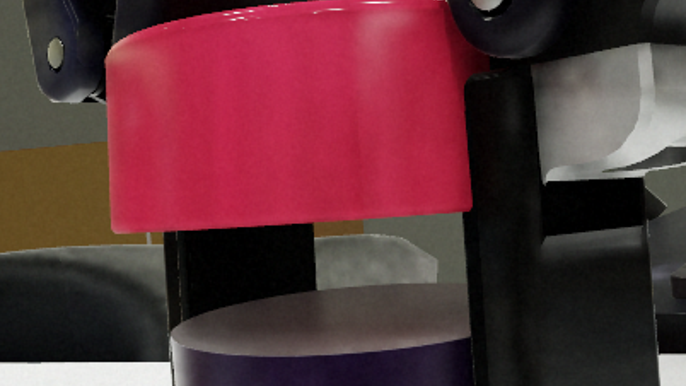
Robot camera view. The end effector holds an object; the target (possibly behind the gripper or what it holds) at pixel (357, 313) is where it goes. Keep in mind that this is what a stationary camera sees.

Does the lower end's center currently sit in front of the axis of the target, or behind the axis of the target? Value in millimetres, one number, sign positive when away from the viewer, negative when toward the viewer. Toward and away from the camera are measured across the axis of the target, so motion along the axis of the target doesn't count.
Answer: 1.3
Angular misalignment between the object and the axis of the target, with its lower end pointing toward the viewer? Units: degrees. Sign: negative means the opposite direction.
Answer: 4.1
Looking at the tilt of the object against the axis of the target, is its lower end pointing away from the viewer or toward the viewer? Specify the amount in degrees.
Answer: toward, 4.1 degrees
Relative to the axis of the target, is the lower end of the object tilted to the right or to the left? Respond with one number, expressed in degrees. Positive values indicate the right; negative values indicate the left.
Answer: -1.3
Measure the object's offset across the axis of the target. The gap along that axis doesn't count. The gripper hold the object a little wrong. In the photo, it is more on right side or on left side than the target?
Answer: Left side
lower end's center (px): (335, 217)
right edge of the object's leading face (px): (558, 202)
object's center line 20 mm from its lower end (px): (323, 43)
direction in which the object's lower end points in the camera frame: [0.07, 1.00, -0.06]
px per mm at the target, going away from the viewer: 1.5
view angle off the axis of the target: 80.3 degrees
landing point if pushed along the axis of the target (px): (344, 312)
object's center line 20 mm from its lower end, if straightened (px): (319, 42)
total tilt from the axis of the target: 4.3 degrees
